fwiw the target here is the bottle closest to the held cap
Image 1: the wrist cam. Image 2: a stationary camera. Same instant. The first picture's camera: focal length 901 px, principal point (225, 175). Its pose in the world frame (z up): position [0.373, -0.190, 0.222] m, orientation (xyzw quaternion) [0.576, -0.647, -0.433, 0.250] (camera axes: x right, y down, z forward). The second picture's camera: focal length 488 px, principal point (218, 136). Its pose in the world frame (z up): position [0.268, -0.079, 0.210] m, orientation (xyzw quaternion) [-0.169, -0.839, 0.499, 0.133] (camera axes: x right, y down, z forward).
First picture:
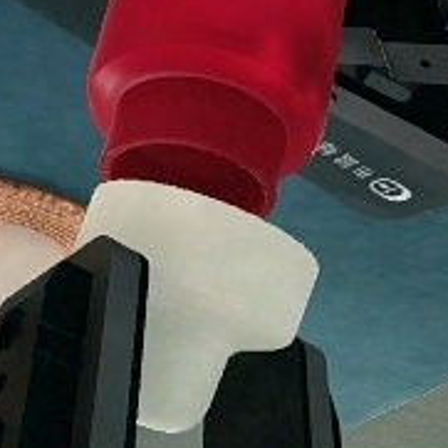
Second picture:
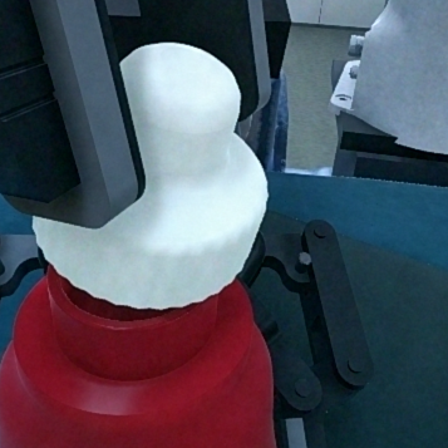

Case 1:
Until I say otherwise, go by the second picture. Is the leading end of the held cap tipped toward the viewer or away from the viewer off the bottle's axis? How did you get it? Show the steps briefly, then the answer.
If it were straight, the held cap would be seen about 53° from end-on
It's seen about 45° from end-on
Its back end leans 53 - 45 = 8° toward the viewer, so its leading end points away from the viewer
Answer: Away
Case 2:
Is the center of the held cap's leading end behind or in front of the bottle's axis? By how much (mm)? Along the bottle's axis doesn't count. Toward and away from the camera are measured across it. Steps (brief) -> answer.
The second picture: leading end at (146, 216), bottle at (136, 260)
The first picture: leading end at (206, 232), bottle at (187, 188)
Let g be the gap along the axis, d the offset away from the second picture's camera, and s the offset to the right in the second picture
s ≈ 2.1 mm
In the second picture it looks 7.6 mm out along the axis: 0.74 g + 0.67 d - 0.01 s = 7.6
In the first picture it looks 4.7 mm across the axis (right is positive): 1.0 d + 0.08 s = 4.7
Solving: g = 6.2 mm, d = 4.5 mm
Answer: 4.5 mm behind
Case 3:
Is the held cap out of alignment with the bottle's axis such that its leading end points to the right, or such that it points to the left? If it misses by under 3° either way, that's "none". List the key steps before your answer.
Leading end at (146, 216)
30 mm back along its center line: (182, 71)
If it were straight, that would be at (144, 56)
The difference has a component of 37.0 px to the right
At about 6.76 px/mm, that's 37.0 / 6.76 = 5.5 mm
Its back end leans asin(5.5 / 30) = 11° that way, so its leading end points to the left
Answer: Left
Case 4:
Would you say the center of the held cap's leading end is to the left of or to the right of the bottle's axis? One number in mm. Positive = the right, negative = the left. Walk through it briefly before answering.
Leading end at (146, 216), bottle at (136, 260)
Gap along the axis ≈ 6.2 mm
Pushed straight on, it lands at (147, 243)
Its miss has a component of 11.6 px to the right
Scale that way ≈ 5.59 px/mm
Offset = 11.6 / 5.59 = 2.1 mm
Answer: 2.1
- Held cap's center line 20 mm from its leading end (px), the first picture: (163, 347)
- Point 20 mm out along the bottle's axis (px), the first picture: (161, 299)
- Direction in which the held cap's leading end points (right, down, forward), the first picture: [0.33, -0.89, 0.32]
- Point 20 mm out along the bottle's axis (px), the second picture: (133, 163)
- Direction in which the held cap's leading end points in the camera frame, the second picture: [-0.26, 0.79, 0.55]
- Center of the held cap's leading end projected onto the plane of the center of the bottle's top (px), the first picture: (213, 199)
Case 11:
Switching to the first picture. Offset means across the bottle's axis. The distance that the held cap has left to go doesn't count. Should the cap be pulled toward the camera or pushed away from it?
pulled
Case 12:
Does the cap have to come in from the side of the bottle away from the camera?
Yes
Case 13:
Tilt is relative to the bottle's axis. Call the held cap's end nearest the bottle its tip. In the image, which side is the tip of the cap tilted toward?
Right
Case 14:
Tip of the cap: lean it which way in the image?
Left
